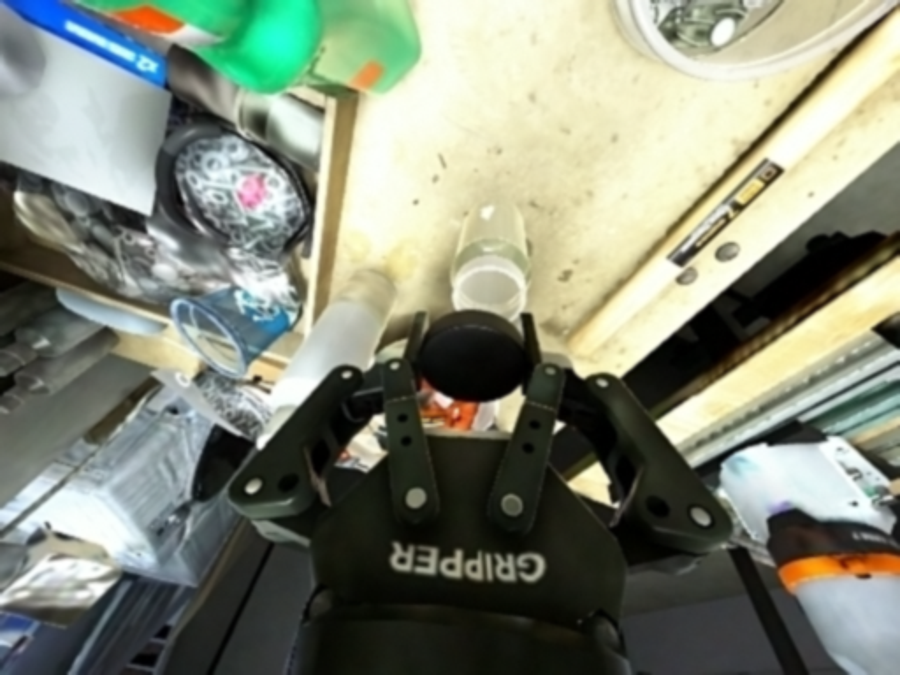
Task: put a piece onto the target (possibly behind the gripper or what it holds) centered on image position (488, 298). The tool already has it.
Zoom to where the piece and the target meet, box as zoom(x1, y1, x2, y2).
zoom(400, 230, 590, 420)
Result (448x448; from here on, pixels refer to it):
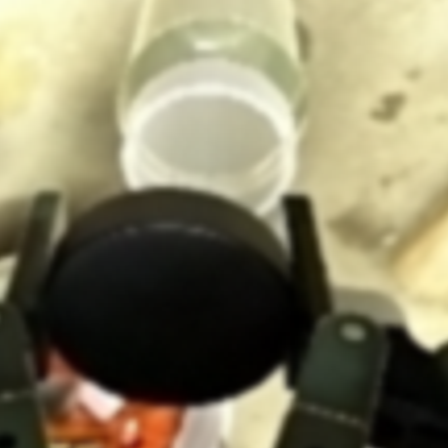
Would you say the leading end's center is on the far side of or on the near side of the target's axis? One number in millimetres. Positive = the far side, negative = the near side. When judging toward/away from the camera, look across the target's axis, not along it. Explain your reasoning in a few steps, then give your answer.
Leading end at (170, 287), target at (207, 162)
Gap along the axis ≈ 36.2 mm
Pushed straight on, it lands at (181, 186)
Its miss has a component of 25.8 px to the far side
Scale that way ≈ 3.53 px/mm
Offset = 25.8 / 3.53 = 7.3 mm
Final answer: 7.3
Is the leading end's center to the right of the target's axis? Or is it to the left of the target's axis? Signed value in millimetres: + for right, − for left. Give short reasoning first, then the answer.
Leading end at (170, 287), target at (207, 162)
Gap along the axis ≈ 36.2 mm
Pushed straight on, it lands at (181, 186)
Its miss has a component of 24.3 px left
Scale that way ≈ 4.25 px/mm
Offset = 24.3 / 4.25 = 5.7 mm
Final answer: -5.7
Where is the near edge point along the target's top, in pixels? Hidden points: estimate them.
(215, 82)
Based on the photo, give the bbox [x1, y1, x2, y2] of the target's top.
[121, 83, 295, 230]
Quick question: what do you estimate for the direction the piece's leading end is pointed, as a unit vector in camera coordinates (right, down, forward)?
[0.11, -0.63, 0.77]
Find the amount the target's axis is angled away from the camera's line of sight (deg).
33°
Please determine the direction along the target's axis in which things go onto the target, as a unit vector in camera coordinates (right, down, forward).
[0.12, -0.64, 0.76]
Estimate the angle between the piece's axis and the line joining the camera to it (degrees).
42°
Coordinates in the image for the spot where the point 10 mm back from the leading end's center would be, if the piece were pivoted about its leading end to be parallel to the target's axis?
(167, 321)
